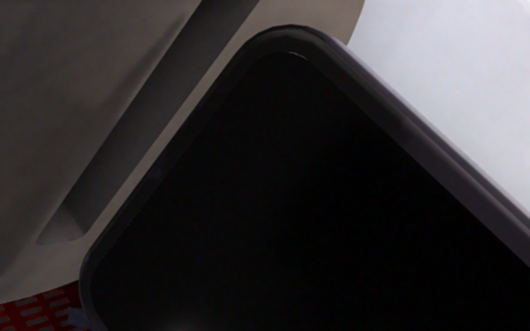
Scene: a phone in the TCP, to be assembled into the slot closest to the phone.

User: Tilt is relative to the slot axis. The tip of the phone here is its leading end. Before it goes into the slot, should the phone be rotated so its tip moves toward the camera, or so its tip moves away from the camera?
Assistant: It should be rotated so its tip moves away from the camera.
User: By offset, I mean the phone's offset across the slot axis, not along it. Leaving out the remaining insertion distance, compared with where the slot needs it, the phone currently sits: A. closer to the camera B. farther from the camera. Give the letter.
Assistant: A
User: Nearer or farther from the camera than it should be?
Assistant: nearer
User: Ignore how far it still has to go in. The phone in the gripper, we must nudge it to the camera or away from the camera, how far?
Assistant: Away from the camera, 1 mm.
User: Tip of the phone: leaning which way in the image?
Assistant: Left
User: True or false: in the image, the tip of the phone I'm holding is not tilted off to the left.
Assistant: False
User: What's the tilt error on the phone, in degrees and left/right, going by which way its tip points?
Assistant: 4.0° left
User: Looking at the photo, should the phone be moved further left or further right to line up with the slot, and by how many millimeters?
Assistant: Further right, 1 mm
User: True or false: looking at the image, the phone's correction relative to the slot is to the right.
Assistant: True
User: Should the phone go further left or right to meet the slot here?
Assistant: right
